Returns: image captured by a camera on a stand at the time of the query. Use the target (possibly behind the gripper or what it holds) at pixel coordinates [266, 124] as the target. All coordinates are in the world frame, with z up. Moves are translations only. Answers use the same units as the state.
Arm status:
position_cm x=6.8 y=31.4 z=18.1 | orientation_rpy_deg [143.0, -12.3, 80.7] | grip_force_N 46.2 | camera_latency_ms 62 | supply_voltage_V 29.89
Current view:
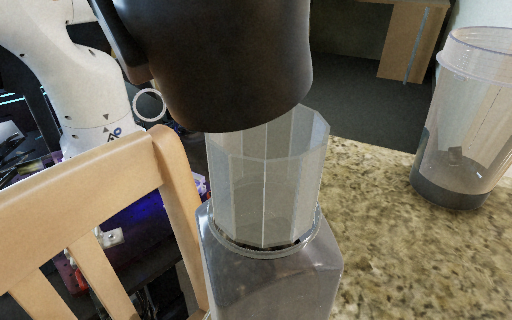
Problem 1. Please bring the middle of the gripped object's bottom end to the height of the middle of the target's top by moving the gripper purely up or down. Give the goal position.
x=6.8 y=31.4 z=17.0
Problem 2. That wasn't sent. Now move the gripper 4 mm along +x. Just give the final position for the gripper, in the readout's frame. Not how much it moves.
x=7.2 y=31.4 z=18.1
